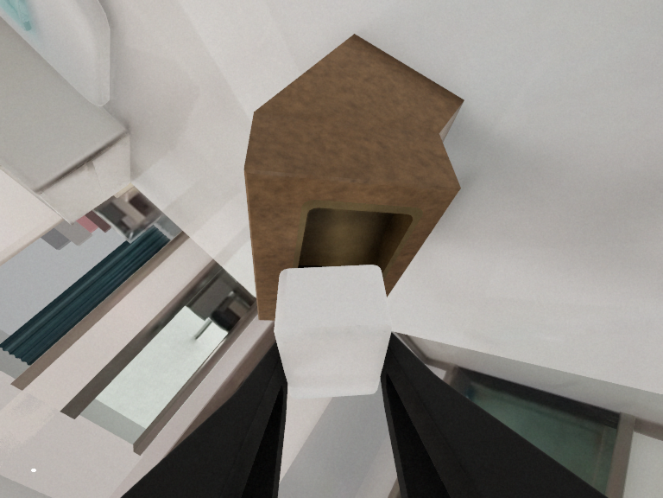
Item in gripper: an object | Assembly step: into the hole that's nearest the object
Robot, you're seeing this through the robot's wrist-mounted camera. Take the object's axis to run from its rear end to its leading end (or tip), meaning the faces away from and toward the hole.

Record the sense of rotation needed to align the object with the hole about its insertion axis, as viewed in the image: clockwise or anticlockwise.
clockwise

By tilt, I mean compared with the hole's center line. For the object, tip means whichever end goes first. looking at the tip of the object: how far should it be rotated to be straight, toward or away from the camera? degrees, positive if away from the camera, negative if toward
-9°

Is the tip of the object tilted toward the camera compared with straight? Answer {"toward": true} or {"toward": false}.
{"toward": false}

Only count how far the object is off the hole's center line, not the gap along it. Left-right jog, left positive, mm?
-6.9 mm

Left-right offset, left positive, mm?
6.9 mm

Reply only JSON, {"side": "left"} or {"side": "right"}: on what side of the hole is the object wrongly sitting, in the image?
{"side": "left"}

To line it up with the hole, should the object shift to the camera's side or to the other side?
the camera's side
